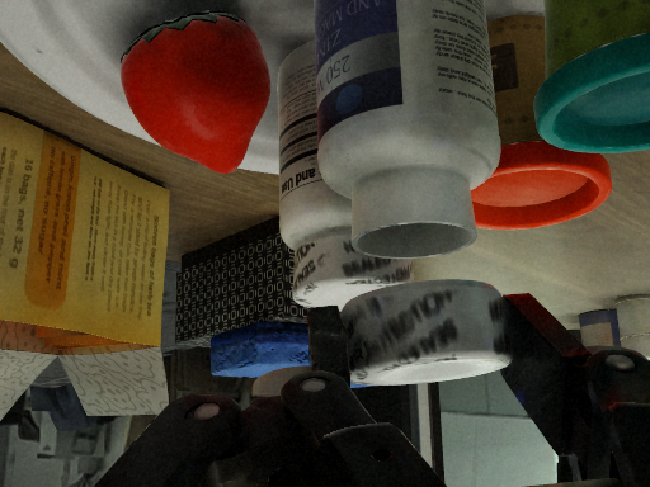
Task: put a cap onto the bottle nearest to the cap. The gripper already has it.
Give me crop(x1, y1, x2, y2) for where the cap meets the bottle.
crop(300, 140, 540, 380)
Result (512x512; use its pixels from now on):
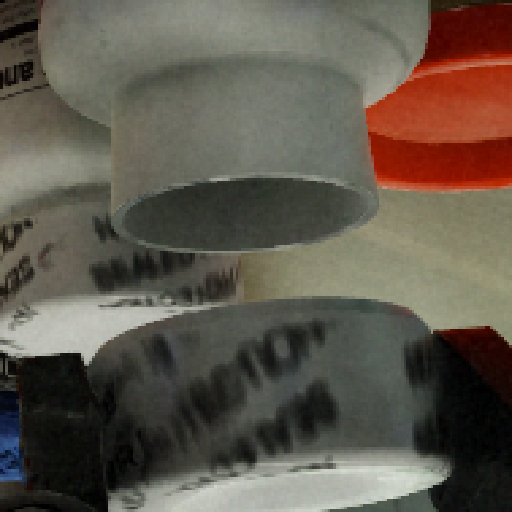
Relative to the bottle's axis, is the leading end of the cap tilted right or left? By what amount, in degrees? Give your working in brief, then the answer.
Leading end at (255, 340)
10 mm back along its center line: (266, 427)
If it were straight, that would be at (260, 428)
The difference has a component of 5.8 px right
At about 9.14 px/mm, that's 5.8 / 9.14 = 0.6 mm
Its back end leans asin(0.6 / 10) = 3° that way, so its leading end points left
Answer: Left, 3 degrees
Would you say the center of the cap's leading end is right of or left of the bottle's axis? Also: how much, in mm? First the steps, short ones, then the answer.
Leading end at (255, 340), bottle at (243, 218)
Gap along the axis ≈ 14.6 mm
Pushed straight on, it lands at (247, 217)
Its miss has a component of 4.7 px right
Scale that way ≈ 8.73 px/mm
Offset = 4.7 / 8.73 = 0.5 mm
Answer: Right, 0.5 mm
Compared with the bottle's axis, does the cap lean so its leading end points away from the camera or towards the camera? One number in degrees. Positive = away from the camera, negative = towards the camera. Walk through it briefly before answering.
Leading end at (255, 340)
10 mm back along its center line: (266, 427)
If it were straight, that would be at (260, 428)
The difference has a component of 0.1 px towards the camera
At about 1.44 px/mm, that's 0.1 / 1.44 = 0.1 mm
Its back end leans asin(0.1 / 10) = 1° that way, so its leading end points away from the camera
Answer: 1
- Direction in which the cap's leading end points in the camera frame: [-0.08, -0.95, 0.31]
